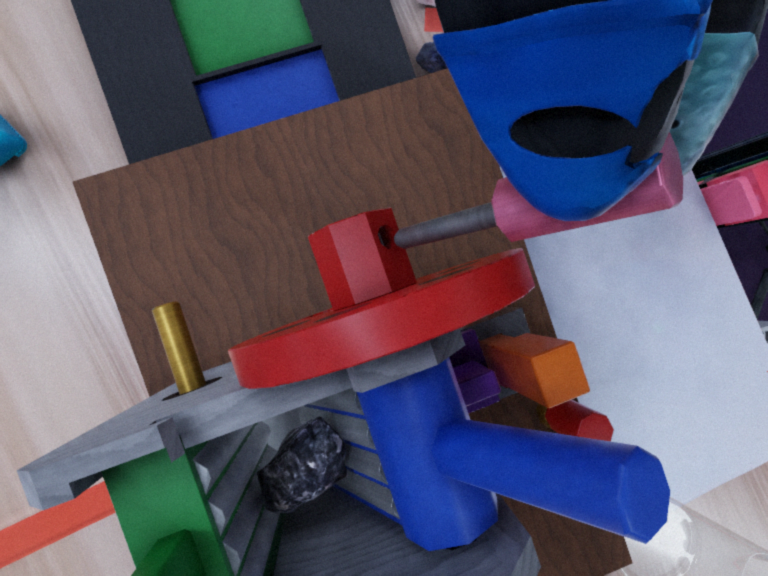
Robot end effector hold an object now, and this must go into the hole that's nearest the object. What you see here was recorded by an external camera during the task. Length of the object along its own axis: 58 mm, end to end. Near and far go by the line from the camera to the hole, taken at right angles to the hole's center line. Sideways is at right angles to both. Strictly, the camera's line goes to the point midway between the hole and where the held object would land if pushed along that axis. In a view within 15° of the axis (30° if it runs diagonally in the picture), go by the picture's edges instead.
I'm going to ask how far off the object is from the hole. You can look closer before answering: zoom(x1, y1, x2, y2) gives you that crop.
zoom(350, 150, 510, 310)
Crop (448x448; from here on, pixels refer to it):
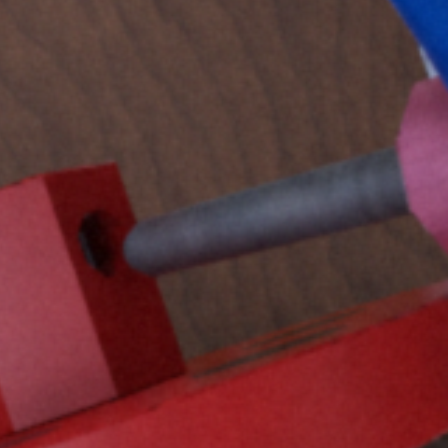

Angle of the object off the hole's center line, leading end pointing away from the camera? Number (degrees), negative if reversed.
-1

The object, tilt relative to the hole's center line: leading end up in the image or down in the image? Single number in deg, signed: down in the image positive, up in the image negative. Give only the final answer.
-6

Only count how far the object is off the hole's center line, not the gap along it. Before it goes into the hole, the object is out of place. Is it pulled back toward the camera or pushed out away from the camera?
Pushed out

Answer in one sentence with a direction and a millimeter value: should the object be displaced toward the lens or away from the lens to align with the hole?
It should be displaced 1.9 mm toward the lens.

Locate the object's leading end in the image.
(134, 252)

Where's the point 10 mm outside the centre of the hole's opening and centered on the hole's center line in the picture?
(186, 207)

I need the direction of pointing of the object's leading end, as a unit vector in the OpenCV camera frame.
[-0.69, 0.11, 0.72]

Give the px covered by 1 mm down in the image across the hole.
11.7

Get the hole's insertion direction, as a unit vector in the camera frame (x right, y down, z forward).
[-0.64, 0.20, 0.74]

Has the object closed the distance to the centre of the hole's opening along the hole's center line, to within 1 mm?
Yes

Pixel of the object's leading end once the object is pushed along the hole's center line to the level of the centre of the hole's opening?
(127, 255)

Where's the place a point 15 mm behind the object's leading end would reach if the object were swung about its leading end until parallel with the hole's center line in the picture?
(263, 197)

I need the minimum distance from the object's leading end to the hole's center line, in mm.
2.6
